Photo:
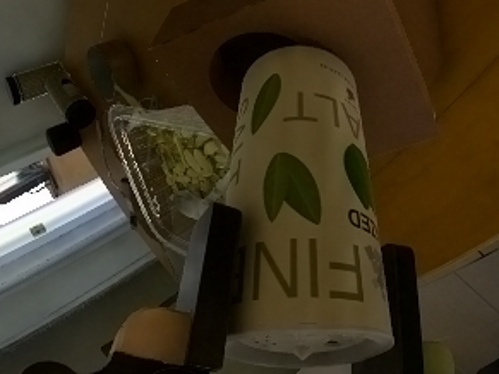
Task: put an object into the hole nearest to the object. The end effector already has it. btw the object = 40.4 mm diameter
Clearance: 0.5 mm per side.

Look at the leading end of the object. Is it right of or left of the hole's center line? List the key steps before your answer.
Leading end at [298, 88], hole at [264, 79]
Gap along the axis ≈ 3.2 mm
Pushed straight in, it lands at [299, 83]
Its miss has a component of 35.2 px right
Scale that way ≈ 2.74 px/mm
Offset = 35.2 / 2.74 = 12.8 mm
Answer: right

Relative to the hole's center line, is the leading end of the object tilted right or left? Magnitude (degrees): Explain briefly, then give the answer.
Leading end at [298, 88]
50 mm back along its center line: [299, 207]
If it were straight, that would be at [291, 205]
The difference has a component of 8.9 px right
At about 3.68 px/mm, that's 8.9 / 3.68 = 2.4 mm
Its back end leans asin(2.4 / 50) = 3° that way, so its leading end points left
Answer: left, 3°

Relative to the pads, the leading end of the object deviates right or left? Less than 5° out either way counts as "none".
none
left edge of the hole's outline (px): [208, 72]
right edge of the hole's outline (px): [320, 86]
